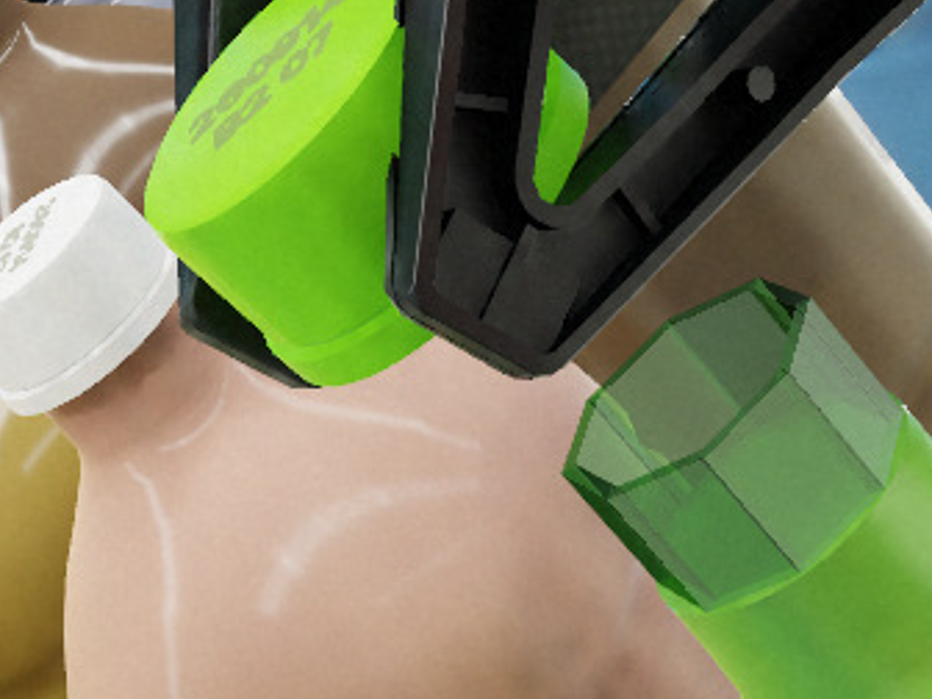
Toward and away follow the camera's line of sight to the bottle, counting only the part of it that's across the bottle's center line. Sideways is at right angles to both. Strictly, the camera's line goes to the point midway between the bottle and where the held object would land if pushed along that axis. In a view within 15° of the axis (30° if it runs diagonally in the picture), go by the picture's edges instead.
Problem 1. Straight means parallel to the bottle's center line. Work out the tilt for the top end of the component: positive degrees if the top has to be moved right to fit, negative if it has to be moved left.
+7°

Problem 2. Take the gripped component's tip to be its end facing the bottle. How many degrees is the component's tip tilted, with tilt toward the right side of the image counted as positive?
7°

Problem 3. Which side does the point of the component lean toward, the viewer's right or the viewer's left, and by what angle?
The viewer's right, 7°

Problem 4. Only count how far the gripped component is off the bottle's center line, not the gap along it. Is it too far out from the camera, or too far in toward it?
Too far in toward the camera, 3.6 mm.

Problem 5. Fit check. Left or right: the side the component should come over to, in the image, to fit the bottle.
Right

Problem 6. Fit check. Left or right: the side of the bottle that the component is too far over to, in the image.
Left
